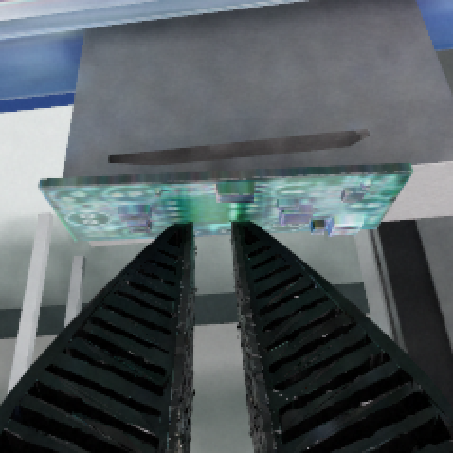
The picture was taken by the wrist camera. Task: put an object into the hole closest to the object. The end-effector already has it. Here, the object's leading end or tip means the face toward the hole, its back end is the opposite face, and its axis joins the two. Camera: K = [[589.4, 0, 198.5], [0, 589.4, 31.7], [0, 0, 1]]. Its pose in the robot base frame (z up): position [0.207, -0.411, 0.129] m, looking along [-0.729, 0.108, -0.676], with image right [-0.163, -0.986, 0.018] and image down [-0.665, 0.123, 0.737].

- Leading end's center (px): [225, 235]
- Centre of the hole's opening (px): [235, 150]
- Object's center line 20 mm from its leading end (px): [225, 203]
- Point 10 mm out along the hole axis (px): [231, 129]
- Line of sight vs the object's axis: 17°
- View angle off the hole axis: 31°
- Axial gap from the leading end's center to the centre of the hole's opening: 7.0 mm
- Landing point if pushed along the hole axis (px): [229, 248]
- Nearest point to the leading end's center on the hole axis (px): [232, 135]

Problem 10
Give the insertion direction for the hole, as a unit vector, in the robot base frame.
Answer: [-1.00, 0.00, 0.00]

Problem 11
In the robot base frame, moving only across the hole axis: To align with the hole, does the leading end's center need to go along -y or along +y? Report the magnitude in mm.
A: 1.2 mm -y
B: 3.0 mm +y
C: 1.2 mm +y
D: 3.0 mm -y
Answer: D

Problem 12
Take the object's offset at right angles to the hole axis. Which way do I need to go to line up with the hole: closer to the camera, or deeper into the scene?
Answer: Deeper into the scene.

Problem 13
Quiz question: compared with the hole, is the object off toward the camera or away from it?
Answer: Toward it

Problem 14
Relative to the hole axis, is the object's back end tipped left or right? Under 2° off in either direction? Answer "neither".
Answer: Right

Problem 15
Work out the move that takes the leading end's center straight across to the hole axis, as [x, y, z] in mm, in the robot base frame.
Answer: [0.0, -3.0, -25.3]

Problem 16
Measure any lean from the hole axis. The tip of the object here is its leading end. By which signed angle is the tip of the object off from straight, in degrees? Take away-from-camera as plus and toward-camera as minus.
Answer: +8°

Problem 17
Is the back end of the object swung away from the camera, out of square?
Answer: No
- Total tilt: 10°
